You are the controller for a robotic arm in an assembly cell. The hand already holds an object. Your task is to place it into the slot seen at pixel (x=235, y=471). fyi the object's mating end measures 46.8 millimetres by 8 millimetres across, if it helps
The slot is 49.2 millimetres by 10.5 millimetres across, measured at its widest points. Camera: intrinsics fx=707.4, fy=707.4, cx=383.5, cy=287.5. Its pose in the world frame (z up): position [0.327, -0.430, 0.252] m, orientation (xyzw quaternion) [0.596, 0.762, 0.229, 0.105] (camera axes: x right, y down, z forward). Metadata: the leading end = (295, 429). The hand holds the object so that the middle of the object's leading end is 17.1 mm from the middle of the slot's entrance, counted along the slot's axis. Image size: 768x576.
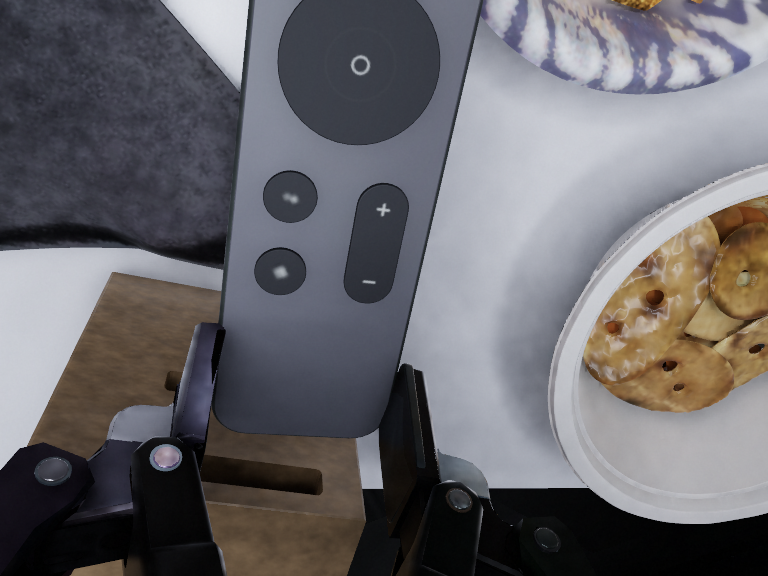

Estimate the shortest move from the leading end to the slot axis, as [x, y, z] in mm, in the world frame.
[0.0, -13.1, 0.4]
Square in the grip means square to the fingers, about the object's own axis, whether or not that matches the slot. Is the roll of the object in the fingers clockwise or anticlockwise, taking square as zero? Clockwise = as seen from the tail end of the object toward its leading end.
anticlockwise
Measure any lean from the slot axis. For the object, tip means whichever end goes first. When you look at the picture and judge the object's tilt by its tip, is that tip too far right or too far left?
The tip is too far right.
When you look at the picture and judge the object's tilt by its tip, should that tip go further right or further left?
The tip should go further left.
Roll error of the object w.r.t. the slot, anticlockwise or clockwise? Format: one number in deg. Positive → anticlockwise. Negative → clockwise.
1
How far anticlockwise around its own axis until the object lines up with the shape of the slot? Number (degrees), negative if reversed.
-1
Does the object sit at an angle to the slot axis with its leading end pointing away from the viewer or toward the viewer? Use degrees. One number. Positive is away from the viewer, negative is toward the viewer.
0
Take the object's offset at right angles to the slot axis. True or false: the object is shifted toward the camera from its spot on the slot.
False
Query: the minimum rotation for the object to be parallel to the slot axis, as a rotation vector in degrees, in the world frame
[0, 1, -5]
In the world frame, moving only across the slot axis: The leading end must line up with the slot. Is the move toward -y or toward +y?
-y
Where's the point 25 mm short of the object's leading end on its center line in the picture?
(308, 352)
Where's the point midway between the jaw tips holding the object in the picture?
(307, 368)
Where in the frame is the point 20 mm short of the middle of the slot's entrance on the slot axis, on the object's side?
(249, 415)
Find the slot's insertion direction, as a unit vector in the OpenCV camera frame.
[-0.27, 0.86, 0.43]
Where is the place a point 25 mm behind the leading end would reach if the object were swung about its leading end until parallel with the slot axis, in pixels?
(316, 354)
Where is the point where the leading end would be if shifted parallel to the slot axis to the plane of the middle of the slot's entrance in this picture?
(282, 476)
